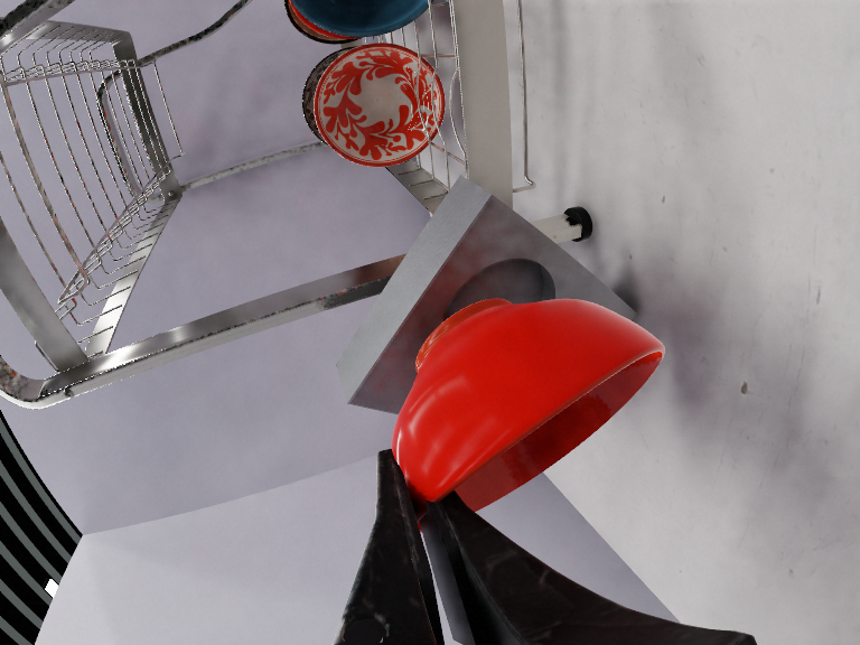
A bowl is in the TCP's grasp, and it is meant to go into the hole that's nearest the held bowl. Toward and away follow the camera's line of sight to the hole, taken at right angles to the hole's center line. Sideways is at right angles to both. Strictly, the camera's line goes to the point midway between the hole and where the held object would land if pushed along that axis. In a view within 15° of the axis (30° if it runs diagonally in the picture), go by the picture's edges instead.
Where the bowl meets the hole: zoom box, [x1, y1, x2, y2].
[210, 160, 620, 570]
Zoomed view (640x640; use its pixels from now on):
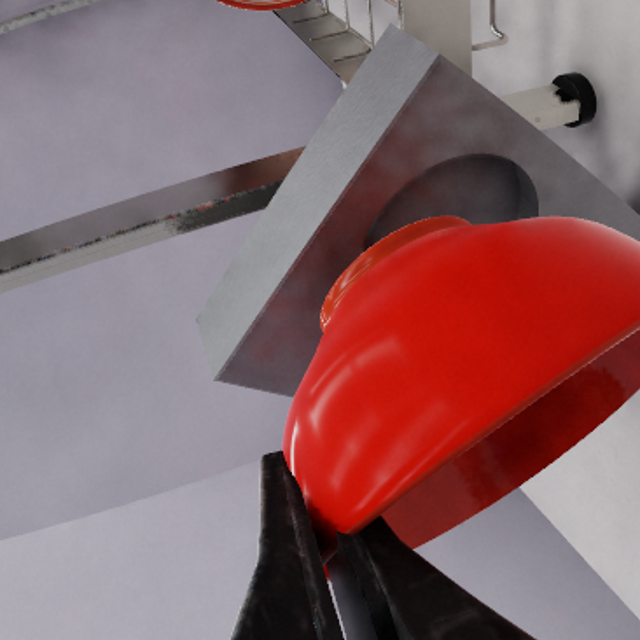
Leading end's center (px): (399, 281)
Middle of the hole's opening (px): (454, 246)
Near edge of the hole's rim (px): (408, 181)
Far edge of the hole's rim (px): (489, 297)
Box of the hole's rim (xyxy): [358, 153, 538, 325]
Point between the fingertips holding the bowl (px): (297, 453)
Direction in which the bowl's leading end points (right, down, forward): [-0.48, -0.70, 0.53]
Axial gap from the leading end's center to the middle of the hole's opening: 11.8 mm
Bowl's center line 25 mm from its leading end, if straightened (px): (442, 343)
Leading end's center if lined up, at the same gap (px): (473, 269)
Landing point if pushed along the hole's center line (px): (382, 257)

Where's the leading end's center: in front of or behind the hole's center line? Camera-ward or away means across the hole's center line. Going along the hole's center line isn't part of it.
In front

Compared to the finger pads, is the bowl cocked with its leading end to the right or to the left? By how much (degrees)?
16° left

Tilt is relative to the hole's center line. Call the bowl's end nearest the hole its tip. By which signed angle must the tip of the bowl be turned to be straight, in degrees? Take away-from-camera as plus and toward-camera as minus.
+16°

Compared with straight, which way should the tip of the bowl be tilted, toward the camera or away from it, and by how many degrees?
Away from the camera, 16°

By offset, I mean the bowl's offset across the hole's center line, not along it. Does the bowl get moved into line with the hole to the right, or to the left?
right

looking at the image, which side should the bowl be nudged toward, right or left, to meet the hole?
right
